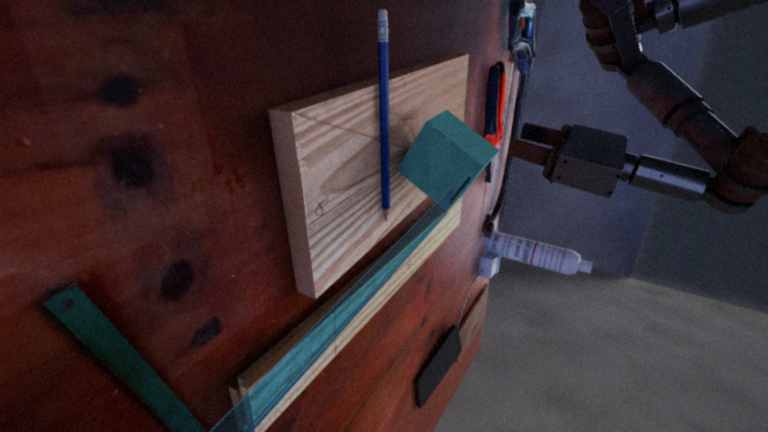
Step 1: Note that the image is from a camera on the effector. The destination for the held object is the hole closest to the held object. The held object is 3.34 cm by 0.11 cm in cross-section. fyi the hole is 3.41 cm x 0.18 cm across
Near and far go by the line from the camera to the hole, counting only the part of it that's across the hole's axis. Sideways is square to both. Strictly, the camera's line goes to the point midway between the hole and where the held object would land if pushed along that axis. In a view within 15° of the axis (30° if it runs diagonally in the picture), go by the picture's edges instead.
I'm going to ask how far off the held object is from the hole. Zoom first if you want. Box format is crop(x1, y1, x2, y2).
crop(380, 170, 490, 280)
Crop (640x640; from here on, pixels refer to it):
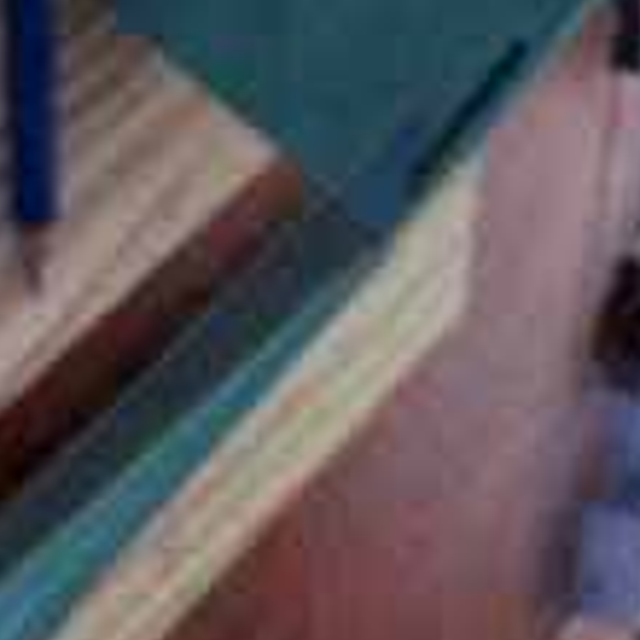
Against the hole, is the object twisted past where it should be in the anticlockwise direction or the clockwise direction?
anticlockwise
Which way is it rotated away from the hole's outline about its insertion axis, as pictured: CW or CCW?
CCW
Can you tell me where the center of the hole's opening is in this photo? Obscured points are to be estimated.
(459, 122)
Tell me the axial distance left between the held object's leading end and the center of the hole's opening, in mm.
14
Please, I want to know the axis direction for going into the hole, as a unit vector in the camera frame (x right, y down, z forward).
[0.50, -0.42, 0.75]
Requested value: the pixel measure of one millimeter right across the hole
6.7
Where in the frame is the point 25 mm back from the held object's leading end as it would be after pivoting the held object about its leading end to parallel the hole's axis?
(346, 236)
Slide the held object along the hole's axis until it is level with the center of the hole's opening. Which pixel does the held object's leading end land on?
(449, 129)
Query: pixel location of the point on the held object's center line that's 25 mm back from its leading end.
(346, 238)
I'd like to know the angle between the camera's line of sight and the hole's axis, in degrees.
31
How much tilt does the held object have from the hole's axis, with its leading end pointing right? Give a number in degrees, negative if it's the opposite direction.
0
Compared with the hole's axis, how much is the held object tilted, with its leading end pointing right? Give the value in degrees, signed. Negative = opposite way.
0
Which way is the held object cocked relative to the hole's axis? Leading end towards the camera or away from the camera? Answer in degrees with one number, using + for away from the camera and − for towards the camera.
0
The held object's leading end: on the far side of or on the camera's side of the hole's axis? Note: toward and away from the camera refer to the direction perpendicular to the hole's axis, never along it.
far side
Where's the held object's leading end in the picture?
(414, 165)
